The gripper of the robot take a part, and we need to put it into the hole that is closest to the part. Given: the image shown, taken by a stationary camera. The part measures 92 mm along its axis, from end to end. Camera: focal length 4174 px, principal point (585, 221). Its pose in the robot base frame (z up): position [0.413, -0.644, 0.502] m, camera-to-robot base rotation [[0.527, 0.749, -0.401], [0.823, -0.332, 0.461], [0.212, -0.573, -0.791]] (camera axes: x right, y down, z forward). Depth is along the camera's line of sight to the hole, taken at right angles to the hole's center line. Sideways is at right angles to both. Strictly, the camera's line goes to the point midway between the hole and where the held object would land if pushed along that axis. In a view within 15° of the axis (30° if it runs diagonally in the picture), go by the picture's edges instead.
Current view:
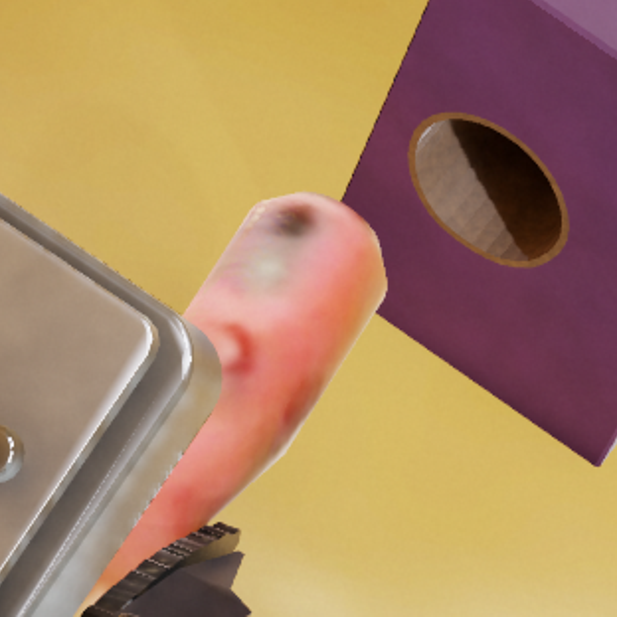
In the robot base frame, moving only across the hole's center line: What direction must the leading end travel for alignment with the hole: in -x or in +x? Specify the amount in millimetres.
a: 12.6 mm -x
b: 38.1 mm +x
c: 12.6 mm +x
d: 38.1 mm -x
c
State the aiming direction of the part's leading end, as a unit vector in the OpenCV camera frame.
[0.46, -0.74, 0.49]
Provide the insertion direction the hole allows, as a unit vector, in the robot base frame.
[-0.45, 0.90, 0.00]
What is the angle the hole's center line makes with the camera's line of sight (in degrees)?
54.2
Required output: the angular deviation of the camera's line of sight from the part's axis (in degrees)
62.9
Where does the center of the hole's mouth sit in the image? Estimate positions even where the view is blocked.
(488, 191)
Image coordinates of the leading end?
(334, 228)
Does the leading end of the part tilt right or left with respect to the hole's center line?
Left
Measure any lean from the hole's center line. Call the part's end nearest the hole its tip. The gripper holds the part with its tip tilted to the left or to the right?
The tip is tilted to the left.
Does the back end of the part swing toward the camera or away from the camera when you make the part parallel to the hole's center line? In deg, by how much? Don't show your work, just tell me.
6.8° toward
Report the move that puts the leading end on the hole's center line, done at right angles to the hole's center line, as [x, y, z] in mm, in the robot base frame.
[12.6, 6.3, 3.0]
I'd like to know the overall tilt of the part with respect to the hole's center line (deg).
9.1
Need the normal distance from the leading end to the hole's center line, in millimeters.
14.4
